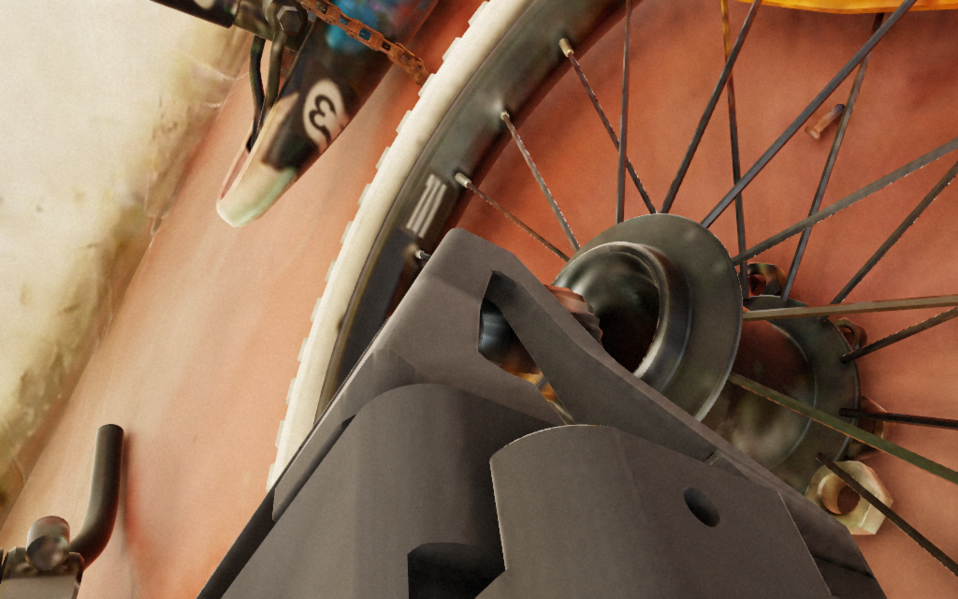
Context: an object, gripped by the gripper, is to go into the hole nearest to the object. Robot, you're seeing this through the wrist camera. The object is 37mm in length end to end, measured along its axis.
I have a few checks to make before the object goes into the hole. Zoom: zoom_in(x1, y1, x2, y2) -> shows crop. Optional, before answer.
zoom_in(400, 140, 810, 550)
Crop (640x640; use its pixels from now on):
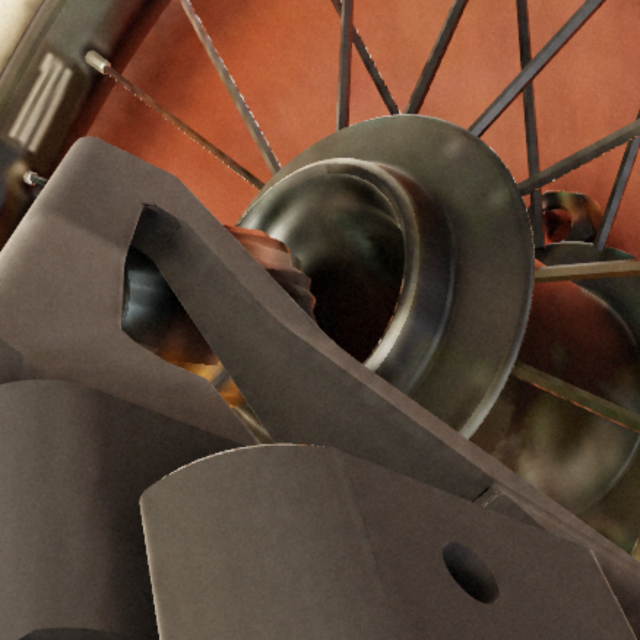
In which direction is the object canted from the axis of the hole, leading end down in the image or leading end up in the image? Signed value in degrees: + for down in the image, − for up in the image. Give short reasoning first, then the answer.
Leading end at (255, 319)
20 mm back along its center line: (146, 306)
If it were straight, that would be at (146, 269)
The difference has a component of 32.7 px down in the image
At about 8.03 px/mm, that's 32.7 / 8.03 = 4.1 mm
Its tail end leans asin(4.1 / 20) = 12° that way, so its leading end points up in the image
So: -12
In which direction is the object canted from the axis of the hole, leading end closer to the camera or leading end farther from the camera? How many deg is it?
farther, 7 degrees
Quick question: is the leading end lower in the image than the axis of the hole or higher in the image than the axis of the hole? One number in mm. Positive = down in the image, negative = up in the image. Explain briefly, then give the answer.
Leading end at (255, 319), hole at (298, 285)
Gap along the axis ≈ 4.1 mm
Pushed straight in, it lands at (275, 329)
Its miss has a component of 49.4 px down in the image
Scale that way ≈ 7.31 px/mm
Offset = 49.4 / 7.31 = 6.8 mm
So: 6.8
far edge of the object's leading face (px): (200, 294)
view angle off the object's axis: 43 degrees
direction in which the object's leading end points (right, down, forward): [0.75, 0.12, 0.65]
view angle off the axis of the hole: 47 degrees
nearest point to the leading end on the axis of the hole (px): (278, 275)
